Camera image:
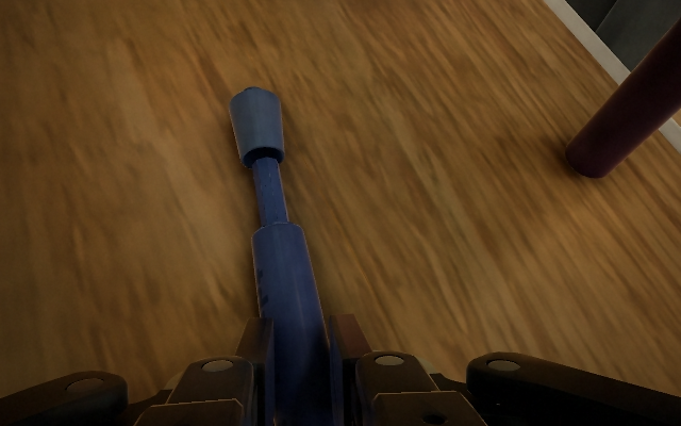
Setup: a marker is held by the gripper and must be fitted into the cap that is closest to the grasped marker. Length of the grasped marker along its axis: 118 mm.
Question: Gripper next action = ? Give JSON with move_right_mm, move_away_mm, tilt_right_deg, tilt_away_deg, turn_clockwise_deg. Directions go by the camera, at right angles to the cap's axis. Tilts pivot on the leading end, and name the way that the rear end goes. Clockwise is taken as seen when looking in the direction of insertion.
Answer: {"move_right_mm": -0.4, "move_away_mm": -1.6, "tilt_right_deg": -1, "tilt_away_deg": 1, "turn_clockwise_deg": 0}
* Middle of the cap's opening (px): x=263, y=158
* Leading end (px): x=265, y=164
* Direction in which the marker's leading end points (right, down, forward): [-0.21, -0.87, 0.44]
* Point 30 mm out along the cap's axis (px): x=275, y=239
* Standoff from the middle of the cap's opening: 1.5 mm
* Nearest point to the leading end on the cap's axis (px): x=263, y=162
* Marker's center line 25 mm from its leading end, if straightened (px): x=275, y=231
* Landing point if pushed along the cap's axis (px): x=264, y=161
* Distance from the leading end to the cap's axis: 1.6 mm
